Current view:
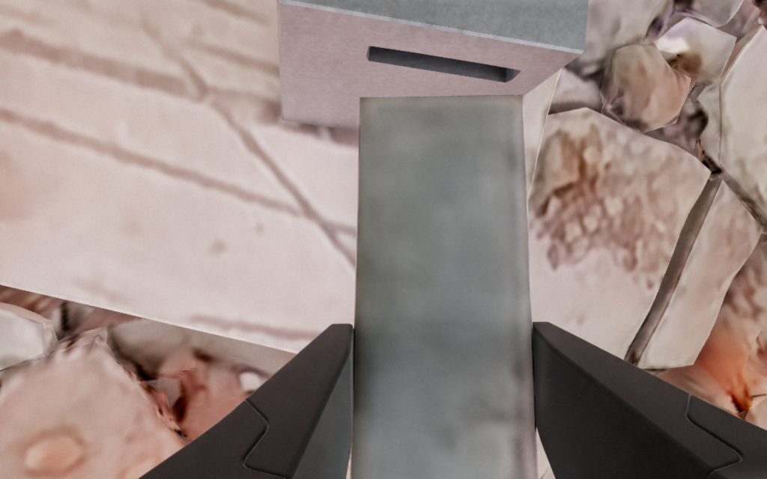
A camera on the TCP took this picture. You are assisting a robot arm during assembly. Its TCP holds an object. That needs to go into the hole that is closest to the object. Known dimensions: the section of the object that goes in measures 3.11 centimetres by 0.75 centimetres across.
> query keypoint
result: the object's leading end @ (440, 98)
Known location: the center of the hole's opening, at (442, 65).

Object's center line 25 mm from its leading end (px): (442, 227)
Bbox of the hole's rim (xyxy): [366, 46, 520, 81]
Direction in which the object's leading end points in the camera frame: [0.00, -1.00, 0.08]
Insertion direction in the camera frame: [0.10, -0.99, 0.07]
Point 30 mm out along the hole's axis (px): (428, 209)
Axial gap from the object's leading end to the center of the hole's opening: 9.3 mm
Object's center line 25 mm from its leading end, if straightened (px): (428, 227)
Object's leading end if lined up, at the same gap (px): (438, 109)
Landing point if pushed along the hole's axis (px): (445, 51)
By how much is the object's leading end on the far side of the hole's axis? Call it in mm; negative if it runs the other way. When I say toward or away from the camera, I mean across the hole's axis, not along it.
-6.9
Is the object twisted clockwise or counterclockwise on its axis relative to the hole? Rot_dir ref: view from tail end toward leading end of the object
Counterclockwise
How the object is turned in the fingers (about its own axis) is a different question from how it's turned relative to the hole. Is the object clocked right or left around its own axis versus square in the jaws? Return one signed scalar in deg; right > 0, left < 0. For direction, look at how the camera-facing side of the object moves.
-5
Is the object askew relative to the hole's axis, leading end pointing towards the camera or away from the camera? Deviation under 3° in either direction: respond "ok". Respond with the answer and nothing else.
ok
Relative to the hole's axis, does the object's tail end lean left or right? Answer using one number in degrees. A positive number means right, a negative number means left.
+6
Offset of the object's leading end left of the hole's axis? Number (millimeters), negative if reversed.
-0.3
